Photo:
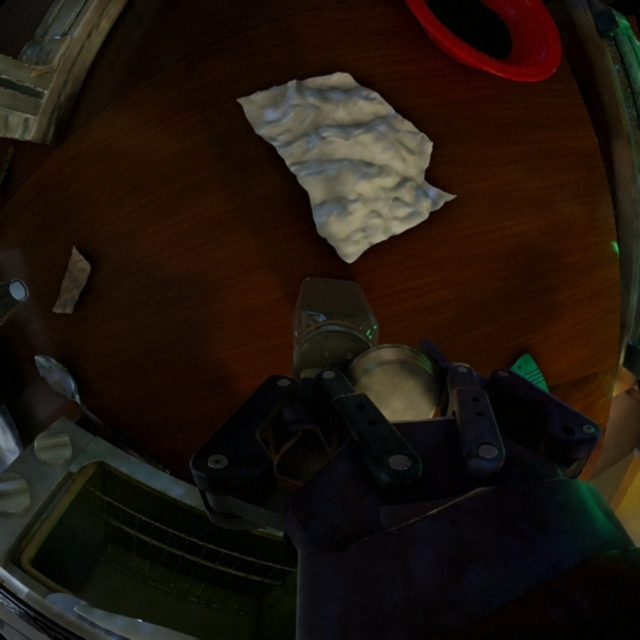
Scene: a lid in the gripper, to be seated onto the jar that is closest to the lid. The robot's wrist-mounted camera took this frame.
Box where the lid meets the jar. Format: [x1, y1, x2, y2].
[200, 200, 530, 530]
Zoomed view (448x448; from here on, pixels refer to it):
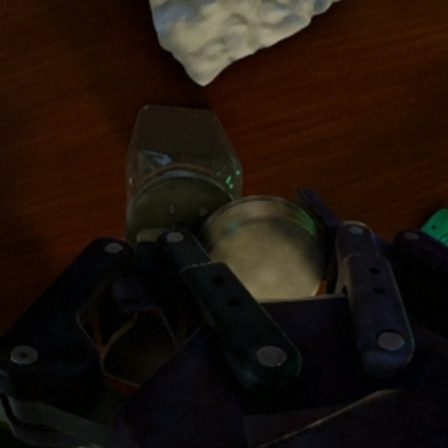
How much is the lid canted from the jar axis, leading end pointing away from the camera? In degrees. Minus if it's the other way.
-4
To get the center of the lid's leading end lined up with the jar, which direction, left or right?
Left
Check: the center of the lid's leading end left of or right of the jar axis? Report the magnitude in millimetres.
Right, 21.8 mm
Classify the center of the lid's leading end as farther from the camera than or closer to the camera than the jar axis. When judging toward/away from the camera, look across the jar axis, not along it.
Farther
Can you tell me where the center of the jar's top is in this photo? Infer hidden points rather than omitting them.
[185, 237]
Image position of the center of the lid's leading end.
[257, 255]
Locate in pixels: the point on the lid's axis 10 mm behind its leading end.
[263, 272]
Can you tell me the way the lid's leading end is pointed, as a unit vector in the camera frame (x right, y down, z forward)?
[0.00, -0.38, 0.93]
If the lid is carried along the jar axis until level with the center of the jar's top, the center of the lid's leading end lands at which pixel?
[256, 251]
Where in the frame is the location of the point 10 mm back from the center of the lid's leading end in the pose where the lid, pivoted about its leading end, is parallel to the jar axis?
[264, 270]
